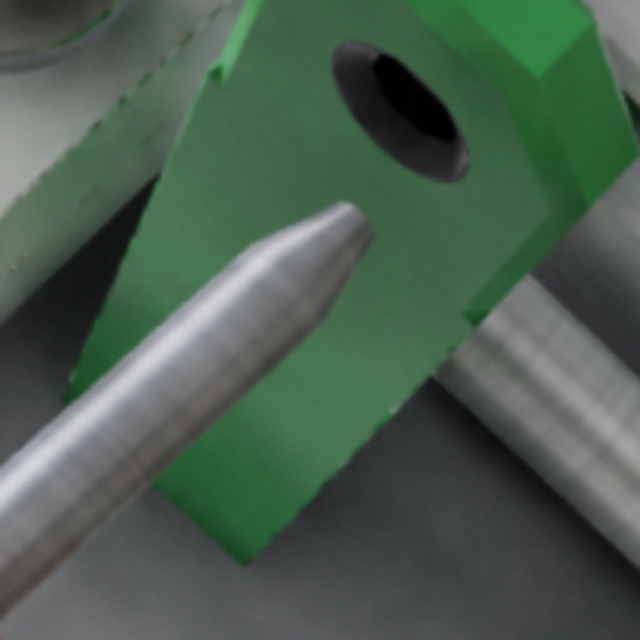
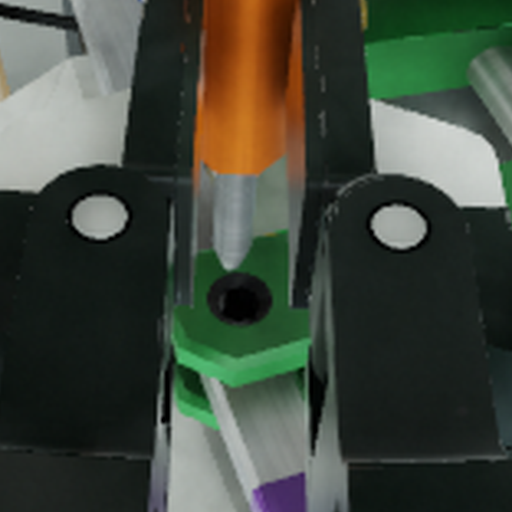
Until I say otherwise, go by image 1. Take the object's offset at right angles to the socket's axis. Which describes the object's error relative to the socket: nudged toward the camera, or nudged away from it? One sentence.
It's nudged toward the camera.
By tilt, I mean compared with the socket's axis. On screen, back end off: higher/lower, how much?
Higher, 3°
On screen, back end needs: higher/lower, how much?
Lower, 3°
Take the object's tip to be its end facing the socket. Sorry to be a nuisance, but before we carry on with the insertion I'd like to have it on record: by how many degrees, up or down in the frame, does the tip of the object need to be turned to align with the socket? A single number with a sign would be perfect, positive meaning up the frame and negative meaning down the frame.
+3°
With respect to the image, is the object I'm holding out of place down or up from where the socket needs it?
down
